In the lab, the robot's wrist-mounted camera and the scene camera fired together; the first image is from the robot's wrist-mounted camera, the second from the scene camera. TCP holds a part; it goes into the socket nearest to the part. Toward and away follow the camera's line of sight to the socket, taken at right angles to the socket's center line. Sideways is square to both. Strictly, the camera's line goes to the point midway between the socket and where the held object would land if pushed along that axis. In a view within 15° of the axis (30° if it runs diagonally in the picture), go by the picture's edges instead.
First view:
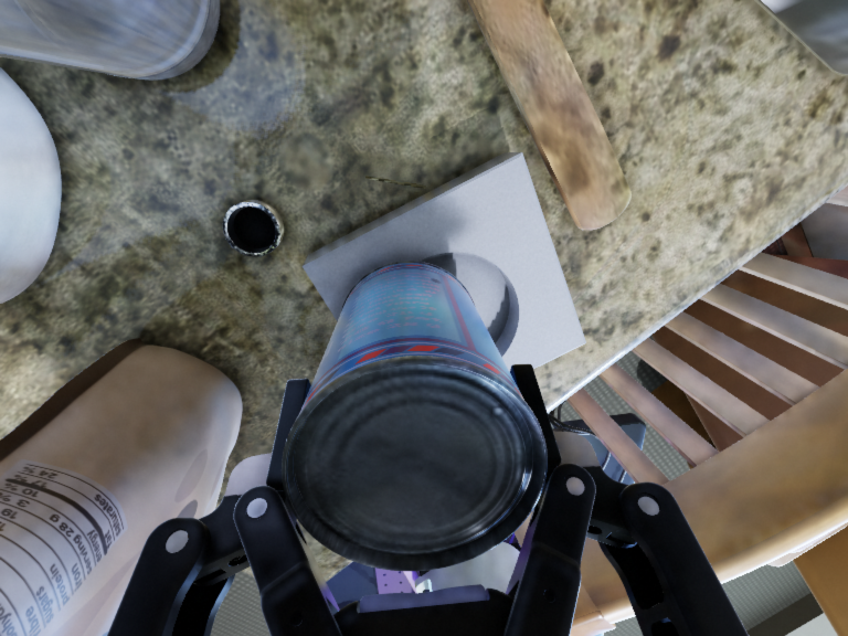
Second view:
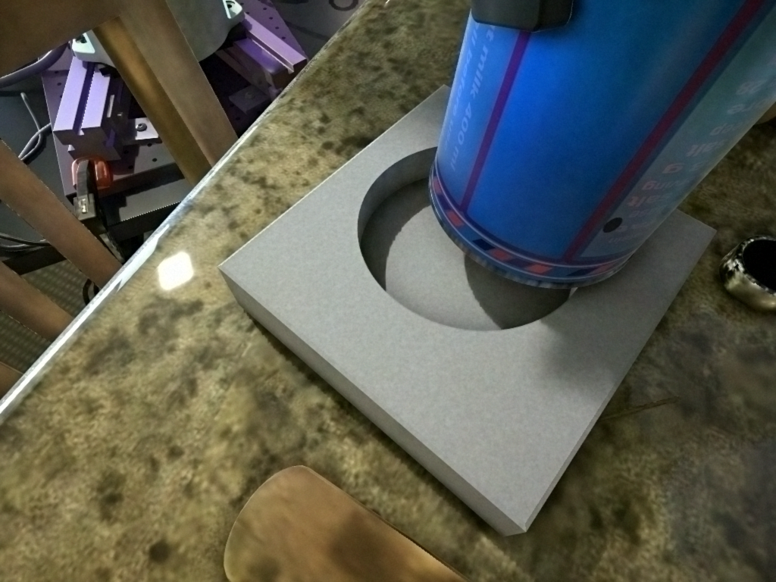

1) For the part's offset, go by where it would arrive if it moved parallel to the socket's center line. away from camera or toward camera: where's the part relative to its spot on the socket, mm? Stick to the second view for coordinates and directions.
away from camera, 17.2 mm
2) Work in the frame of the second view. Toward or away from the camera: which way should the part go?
Toward the camera
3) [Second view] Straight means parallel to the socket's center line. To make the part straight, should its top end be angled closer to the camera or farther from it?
It should be angled closer to the camera.
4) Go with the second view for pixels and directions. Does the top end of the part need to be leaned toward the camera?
Yes
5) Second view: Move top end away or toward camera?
toward
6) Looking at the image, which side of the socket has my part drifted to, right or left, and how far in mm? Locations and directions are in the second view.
Right, 16.7 mm
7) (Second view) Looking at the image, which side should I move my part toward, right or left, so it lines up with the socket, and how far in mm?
Left, 16.7 mm
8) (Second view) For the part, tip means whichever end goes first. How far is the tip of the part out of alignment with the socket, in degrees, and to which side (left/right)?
4.4 degrees, left
